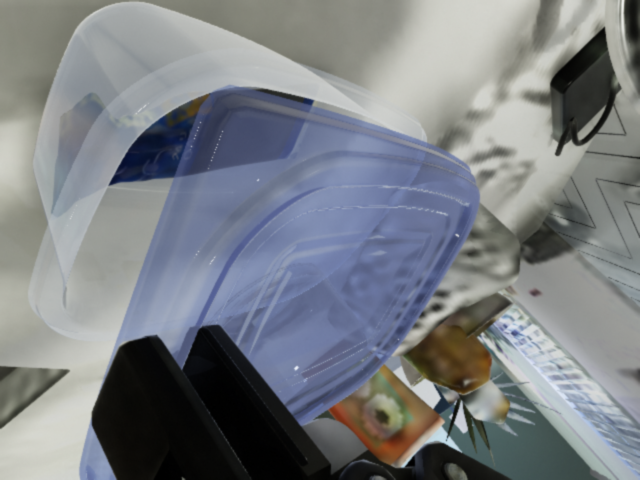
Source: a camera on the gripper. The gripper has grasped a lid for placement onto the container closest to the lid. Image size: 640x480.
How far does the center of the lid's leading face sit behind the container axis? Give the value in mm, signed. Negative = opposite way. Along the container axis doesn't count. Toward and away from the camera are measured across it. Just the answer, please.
-1
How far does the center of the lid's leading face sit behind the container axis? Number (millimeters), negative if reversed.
-1
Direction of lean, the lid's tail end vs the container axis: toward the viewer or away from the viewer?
Toward
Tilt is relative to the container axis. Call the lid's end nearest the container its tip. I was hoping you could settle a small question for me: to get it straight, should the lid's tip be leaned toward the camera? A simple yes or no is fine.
Yes
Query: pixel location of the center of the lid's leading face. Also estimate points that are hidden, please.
x=336, y=305
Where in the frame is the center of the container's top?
x=278, y=228
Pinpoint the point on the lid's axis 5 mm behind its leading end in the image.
x=346, y=314
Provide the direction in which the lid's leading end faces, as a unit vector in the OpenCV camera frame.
[-0.70, -0.53, 0.48]
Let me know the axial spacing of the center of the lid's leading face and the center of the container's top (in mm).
38
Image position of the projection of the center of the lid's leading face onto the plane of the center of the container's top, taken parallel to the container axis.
x=276, y=228
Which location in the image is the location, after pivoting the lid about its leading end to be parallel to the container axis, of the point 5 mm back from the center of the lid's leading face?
x=344, y=317
